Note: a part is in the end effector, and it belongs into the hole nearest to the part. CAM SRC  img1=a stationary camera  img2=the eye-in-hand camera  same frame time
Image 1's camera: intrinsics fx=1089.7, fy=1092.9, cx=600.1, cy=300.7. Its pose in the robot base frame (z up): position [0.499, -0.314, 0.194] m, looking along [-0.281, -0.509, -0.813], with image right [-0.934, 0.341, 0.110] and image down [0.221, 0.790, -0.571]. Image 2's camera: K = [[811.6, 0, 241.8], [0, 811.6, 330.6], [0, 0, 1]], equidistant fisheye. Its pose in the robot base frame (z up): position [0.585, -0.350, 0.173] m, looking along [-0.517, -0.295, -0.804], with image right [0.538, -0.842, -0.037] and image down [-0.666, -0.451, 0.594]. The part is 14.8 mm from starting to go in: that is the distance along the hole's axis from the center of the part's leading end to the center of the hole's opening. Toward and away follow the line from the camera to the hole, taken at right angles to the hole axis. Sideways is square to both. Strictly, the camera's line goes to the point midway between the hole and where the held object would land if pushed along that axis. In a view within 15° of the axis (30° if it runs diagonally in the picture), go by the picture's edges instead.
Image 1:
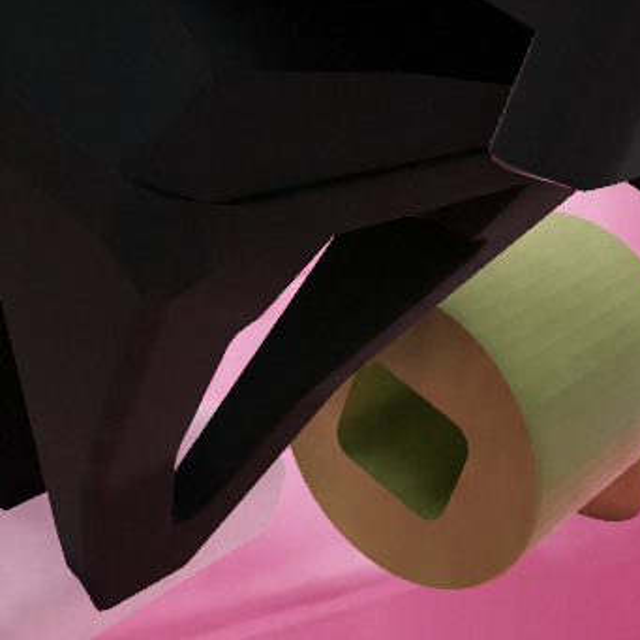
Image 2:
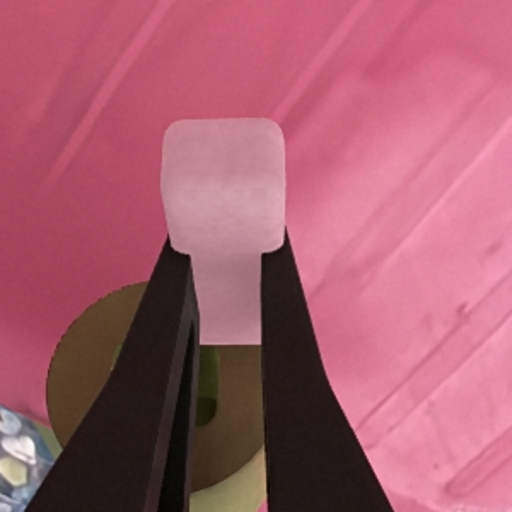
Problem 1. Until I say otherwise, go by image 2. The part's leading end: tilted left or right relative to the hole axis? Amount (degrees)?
right, 1°
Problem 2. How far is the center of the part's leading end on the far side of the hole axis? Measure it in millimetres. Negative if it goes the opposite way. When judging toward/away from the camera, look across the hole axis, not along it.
+5
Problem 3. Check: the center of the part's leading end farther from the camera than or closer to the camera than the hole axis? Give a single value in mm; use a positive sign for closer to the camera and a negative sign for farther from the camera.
-5
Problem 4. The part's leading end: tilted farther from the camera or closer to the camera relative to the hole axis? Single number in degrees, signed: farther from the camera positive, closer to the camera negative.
+1
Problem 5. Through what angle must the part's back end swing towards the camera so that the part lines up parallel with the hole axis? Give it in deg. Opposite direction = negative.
-1
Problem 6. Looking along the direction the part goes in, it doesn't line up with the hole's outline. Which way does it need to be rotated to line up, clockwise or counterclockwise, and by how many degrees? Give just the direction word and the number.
clockwise 2
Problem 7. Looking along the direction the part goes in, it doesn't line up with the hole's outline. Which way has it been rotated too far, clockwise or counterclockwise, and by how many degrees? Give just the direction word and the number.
counterclockwise 2
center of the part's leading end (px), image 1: [245, 461]
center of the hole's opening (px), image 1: [399, 441]
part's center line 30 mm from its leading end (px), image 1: [59, 562]
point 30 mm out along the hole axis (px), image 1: [242, 536]
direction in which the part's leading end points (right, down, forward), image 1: [0.48, -0.28, 0.83]
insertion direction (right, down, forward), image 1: [0.50, -0.29, 0.81]
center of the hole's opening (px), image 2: [163, 381]
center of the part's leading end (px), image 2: [234, 315]
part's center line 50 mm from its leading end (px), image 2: [222, 148]
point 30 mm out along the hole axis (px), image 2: [148, 309]
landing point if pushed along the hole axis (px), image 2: [235, 350]
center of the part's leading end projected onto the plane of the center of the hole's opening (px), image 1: [320, 422]
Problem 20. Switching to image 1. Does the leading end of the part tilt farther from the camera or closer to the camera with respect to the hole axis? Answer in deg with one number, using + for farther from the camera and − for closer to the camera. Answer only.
+2
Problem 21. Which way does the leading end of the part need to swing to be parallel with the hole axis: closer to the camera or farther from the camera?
closer
